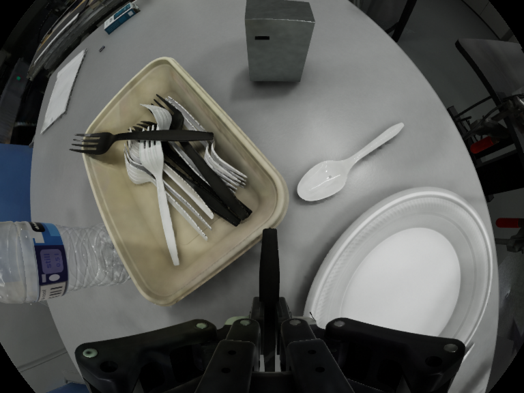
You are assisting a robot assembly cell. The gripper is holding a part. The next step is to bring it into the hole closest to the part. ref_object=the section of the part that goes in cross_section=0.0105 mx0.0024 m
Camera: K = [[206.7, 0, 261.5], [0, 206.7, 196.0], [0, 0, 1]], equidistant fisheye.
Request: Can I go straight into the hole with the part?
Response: No. Tilt the part's back end 3° toward the viewer, pivoting on its leading end. Turn it 2° anticlockwise, as seen from its back end. Move the part 4.2 mm to the left and 2.8 mm away from the viewer. Then push it straight in.
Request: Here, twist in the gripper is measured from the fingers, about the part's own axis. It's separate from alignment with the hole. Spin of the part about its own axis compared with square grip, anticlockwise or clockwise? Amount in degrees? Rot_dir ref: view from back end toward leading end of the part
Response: 3° clockwise
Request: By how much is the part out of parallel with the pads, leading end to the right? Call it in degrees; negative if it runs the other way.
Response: -1
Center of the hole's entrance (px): [262, 38]
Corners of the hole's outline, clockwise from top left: [254, 36], [269, 36], [269, 39], [254, 39]
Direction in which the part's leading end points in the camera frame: [-0.02, -1.00, 0.08]
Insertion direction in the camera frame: [0.00, -0.99, 0.13]
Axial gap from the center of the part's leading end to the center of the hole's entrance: 150.8 mm
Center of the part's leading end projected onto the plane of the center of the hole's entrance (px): [267, 35]
